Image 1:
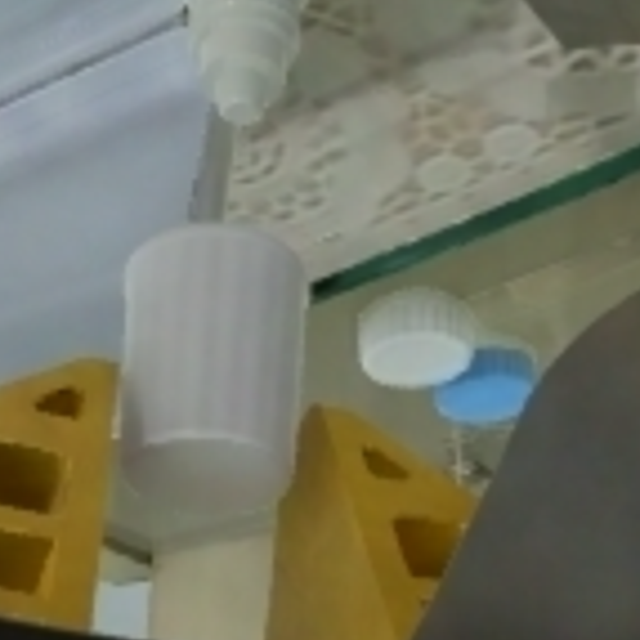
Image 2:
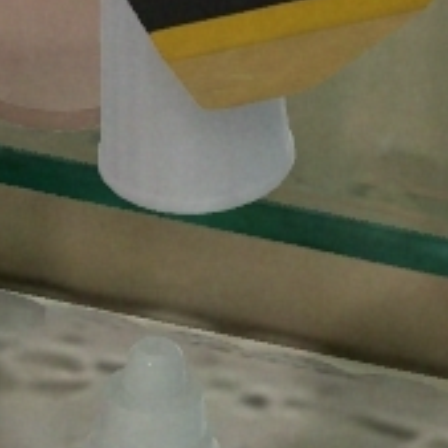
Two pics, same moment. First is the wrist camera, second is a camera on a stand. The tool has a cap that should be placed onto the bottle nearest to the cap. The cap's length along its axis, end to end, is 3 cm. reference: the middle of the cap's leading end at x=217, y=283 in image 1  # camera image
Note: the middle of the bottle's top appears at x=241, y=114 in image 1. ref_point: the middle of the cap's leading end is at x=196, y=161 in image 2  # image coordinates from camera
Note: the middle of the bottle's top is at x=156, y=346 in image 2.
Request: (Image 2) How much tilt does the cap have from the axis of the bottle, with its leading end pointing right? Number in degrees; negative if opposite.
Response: 5
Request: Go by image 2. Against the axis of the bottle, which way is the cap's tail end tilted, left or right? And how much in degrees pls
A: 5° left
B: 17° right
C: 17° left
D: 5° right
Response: A
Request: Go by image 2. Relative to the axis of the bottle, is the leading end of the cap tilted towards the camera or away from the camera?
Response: Away
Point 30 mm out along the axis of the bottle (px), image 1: x=233, y=283
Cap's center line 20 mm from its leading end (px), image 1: x=210, y=409
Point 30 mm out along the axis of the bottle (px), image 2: x=163, y=143
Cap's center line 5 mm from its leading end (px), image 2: x=194, y=127
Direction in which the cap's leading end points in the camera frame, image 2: [0.02, 0.79, 0.61]
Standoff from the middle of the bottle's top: 28 mm
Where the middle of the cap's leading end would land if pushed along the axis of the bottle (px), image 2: x=189, y=346
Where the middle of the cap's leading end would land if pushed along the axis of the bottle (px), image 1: x=226, y=130
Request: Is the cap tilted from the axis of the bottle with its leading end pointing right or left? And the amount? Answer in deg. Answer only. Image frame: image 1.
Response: 0°
